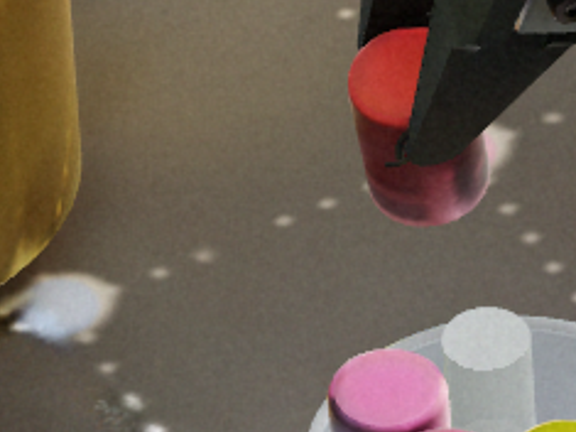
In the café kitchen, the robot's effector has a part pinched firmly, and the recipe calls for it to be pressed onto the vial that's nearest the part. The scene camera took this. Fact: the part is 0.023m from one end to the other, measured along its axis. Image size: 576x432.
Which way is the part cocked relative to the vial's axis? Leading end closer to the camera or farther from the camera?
farther

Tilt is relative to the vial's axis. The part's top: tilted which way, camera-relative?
Toward the camera.

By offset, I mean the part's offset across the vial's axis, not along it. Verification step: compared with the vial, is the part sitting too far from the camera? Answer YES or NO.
NO

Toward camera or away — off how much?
2 mm toward the camera.

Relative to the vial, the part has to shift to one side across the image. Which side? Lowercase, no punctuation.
right

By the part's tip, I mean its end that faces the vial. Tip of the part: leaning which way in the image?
Right

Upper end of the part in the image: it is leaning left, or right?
left
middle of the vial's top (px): [486, 338]
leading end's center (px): [429, 177]
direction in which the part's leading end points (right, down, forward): [0.11, 0.60, 0.79]
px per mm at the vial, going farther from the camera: 5.0
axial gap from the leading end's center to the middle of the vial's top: 34 mm
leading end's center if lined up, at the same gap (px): [475, 164]
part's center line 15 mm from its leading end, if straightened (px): [423, 96]
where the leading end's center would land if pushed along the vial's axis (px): [441, 351]
